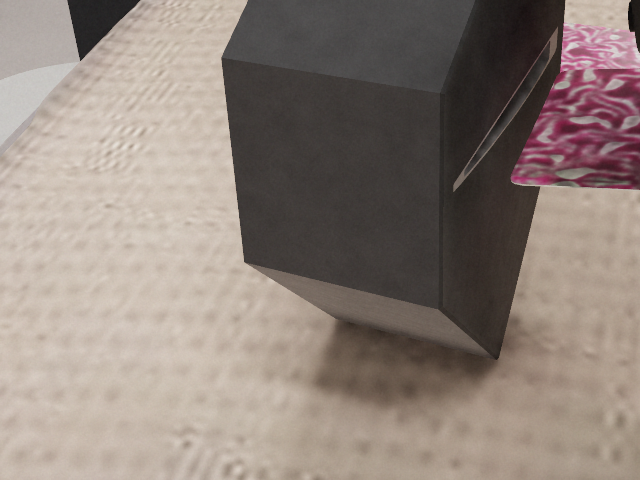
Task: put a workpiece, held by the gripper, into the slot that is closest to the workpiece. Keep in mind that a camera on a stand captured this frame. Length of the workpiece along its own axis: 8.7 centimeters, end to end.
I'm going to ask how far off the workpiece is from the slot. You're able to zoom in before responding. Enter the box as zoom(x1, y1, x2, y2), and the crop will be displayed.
zoom(290, 0, 640, 350)
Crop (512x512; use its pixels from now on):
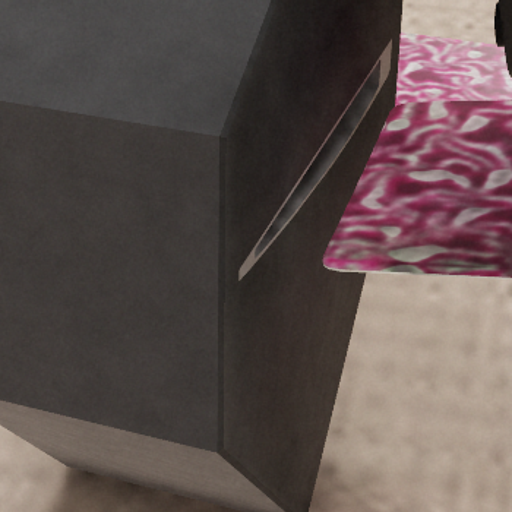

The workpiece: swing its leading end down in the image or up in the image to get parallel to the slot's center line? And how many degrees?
up, 8 degrees

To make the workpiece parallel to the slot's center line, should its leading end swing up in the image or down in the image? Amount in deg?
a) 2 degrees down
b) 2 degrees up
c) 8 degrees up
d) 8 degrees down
c

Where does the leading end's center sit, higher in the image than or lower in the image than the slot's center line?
lower

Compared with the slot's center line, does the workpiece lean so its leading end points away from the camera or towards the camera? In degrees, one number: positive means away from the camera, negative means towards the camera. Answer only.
-1

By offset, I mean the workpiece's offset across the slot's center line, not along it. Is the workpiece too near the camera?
No

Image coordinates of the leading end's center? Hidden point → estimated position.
(358, 180)

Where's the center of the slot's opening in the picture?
(322, 162)

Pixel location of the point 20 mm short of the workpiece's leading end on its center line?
(486, 183)

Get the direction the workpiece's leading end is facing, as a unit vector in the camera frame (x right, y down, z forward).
[-0.92, -0.07, 0.38]

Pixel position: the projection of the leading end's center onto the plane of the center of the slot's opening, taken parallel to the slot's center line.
(322, 174)

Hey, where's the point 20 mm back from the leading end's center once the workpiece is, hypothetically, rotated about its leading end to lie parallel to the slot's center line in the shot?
(484, 201)

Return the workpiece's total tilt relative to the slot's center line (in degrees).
8 degrees
